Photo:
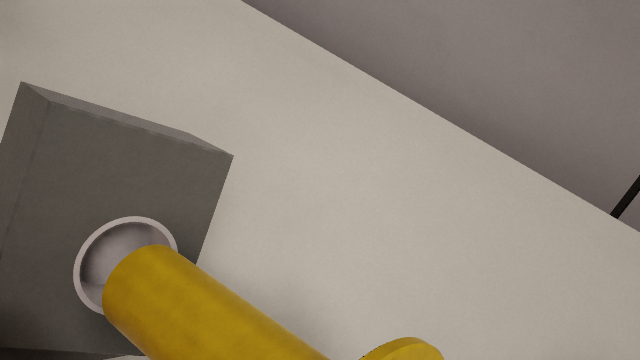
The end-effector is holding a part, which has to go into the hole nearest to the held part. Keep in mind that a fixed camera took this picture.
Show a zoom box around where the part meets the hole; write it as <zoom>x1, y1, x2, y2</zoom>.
<zoom>70, 130, 300, 360</zoom>
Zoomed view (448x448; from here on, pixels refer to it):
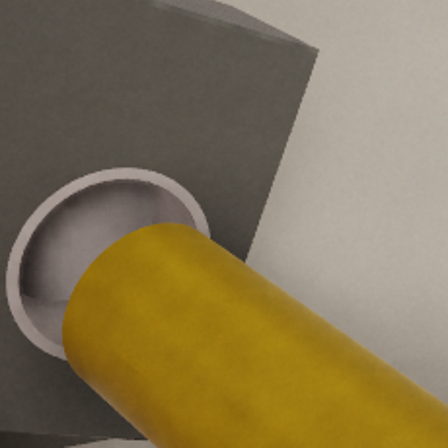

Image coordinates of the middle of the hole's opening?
(113, 266)

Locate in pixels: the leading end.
(141, 303)

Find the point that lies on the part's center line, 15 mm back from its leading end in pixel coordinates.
(220, 365)

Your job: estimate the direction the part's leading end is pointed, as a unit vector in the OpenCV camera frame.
[-0.71, -0.33, 0.62]

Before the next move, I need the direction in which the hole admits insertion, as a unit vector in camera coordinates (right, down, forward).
[-0.57, -0.26, 0.78]

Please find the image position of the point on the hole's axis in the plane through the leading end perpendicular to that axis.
(139, 295)

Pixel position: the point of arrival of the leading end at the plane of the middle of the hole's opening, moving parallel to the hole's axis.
(115, 274)

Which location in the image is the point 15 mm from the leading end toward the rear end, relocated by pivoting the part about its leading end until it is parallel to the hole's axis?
(194, 360)

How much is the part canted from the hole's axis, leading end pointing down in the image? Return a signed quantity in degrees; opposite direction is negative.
-7

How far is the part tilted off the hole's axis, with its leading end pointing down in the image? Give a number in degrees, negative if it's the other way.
-7

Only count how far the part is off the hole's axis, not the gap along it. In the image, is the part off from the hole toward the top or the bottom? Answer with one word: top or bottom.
bottom

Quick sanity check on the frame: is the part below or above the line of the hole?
Below

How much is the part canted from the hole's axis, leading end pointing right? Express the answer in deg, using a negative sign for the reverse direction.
-11

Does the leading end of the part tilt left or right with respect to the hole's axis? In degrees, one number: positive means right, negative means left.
-11

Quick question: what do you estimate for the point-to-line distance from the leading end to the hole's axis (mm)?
1.0
